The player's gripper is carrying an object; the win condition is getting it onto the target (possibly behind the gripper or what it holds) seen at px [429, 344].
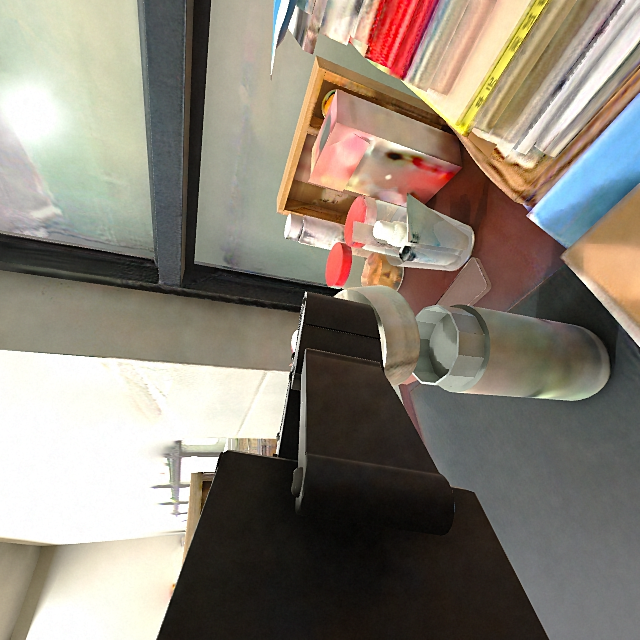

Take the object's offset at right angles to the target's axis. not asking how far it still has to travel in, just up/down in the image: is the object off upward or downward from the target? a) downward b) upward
b

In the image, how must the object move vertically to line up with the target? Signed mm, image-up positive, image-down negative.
-1.5 mm
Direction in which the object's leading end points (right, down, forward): [0.85, -0.10, 0.52]

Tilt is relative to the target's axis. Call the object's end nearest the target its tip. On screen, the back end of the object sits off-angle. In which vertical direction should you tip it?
Up

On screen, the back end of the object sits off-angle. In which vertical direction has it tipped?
Down
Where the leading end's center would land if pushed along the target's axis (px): (439, 343)

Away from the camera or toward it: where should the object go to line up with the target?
Away from it
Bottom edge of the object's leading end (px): (382, 385)

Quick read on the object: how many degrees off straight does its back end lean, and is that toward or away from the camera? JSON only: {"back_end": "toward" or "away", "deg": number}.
{"back_end": "toward", "deg": 13}

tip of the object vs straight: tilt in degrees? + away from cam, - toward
+13°
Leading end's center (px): (379, 335)
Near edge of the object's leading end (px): (419, 337)
